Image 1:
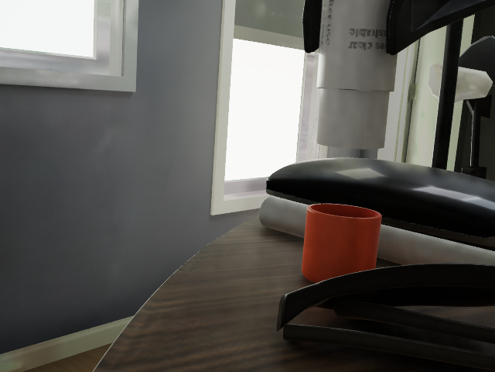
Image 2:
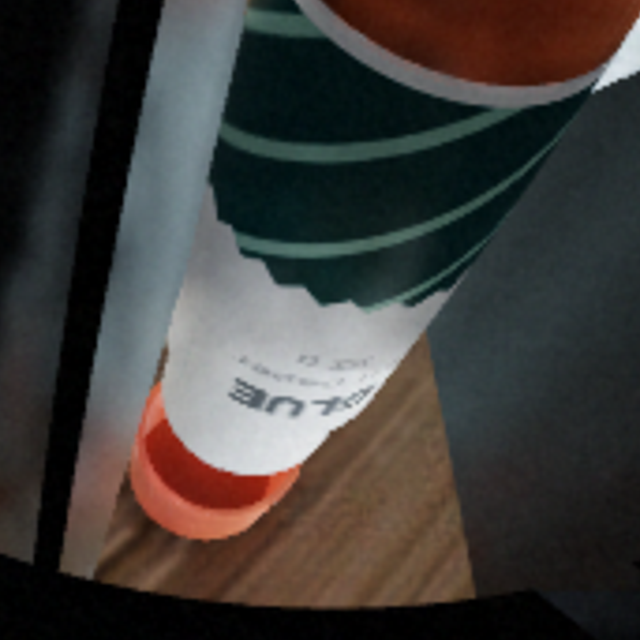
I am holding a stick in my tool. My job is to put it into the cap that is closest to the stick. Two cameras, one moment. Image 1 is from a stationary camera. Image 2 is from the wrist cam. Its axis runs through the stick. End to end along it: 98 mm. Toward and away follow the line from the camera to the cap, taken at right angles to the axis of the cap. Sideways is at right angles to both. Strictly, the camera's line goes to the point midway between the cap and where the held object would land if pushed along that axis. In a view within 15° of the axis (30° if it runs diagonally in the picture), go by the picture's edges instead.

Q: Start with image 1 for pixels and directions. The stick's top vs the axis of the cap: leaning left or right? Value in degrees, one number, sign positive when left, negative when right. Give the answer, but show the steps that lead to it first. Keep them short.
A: Bottom at (350,144)
30 mm back along its center line: (357,57)
If it were straight, that would be at (359,57)
The difference has a component of 2.2 px left
At about 2.96 px/mm, that's 2.2 / 2.96 = 0.7 mm
Its top leans asin(0.7 / 30) = 1° that way, so its bottom points right
So: +1
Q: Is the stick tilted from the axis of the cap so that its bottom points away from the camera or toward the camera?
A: away
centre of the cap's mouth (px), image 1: (344,210)
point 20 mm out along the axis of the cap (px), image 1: (350,155)
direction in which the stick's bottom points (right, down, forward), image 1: [-0.04, 0.98, 0.20]
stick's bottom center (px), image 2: (248,393)
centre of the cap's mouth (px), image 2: (221,437)
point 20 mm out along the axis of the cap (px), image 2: (241,400)
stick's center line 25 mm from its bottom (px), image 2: (288,313)
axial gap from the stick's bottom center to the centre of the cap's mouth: 23.6 mm
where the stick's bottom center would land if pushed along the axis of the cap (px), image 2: (224,438)
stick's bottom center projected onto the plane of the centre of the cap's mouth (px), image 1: (343,210)
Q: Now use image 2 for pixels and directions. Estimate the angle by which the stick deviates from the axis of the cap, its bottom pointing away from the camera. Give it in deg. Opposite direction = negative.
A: -4
